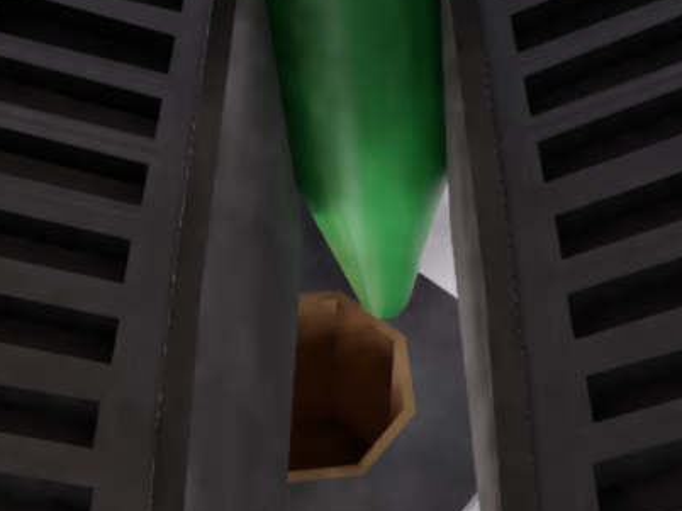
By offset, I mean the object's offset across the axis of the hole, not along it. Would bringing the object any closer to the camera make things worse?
No

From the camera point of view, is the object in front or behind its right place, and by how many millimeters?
Behind, 4.3 mm

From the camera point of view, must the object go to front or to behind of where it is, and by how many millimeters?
To front, 4.3 mm

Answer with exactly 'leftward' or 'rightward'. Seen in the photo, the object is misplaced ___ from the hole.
rightward

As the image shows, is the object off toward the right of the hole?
Yes

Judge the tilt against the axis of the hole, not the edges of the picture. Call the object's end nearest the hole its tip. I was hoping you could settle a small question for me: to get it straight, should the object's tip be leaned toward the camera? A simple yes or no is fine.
No

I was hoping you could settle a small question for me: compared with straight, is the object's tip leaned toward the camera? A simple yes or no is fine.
Yes

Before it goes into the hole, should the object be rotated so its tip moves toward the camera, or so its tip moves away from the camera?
It should be rotated so its tip moves away from the camera.

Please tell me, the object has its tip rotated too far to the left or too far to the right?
Too far to the right.
